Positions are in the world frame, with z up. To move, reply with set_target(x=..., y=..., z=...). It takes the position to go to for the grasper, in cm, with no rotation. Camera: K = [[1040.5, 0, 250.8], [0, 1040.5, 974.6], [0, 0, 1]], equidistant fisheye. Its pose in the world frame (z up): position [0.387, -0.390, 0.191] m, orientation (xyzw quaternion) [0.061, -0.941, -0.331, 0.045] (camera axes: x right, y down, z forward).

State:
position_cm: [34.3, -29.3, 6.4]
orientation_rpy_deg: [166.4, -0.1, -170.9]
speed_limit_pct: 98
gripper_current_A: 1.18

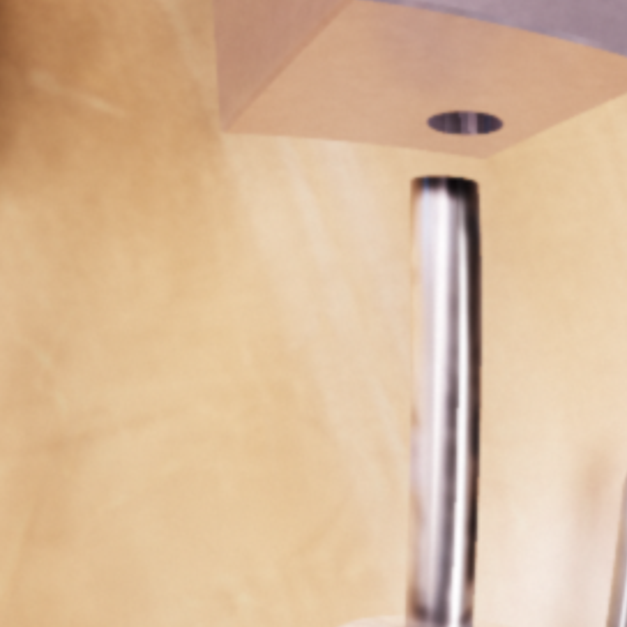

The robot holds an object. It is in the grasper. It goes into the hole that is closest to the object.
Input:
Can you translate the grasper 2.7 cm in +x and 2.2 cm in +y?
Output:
set_target(x=37.0, y=-27.1, z=6.4)
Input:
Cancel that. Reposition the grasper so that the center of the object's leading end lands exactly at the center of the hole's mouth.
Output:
set_target(x=34.1, y=-30.2, z=6.1)
